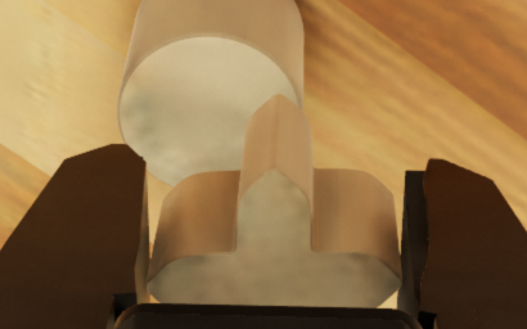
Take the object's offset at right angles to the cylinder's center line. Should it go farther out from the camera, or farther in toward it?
Farther in toward the camera, 2.3 mm.
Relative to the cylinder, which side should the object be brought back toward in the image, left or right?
Left
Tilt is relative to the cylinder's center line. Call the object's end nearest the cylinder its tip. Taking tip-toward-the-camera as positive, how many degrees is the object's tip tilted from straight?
-5 degrees
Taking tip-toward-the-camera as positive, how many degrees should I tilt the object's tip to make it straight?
5 degrees
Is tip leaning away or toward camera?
away
